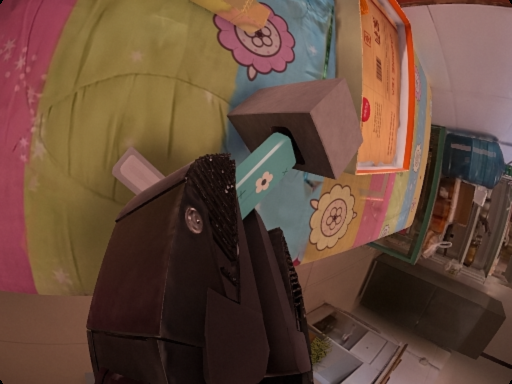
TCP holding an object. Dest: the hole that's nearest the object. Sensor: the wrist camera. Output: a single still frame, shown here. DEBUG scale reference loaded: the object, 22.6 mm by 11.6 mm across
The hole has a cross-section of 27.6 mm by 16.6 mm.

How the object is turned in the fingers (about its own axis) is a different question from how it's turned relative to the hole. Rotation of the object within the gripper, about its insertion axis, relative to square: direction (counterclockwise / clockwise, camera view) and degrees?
clockwise, 11.6°
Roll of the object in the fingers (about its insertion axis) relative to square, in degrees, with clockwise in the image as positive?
11.6°
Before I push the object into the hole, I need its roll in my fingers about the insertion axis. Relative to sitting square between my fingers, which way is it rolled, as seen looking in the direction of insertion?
Clockwise
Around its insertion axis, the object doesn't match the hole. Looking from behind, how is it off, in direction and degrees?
Clockwise by 16.3°
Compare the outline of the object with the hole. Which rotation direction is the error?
Clockwise
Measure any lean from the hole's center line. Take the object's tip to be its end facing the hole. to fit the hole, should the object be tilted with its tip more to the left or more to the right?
left
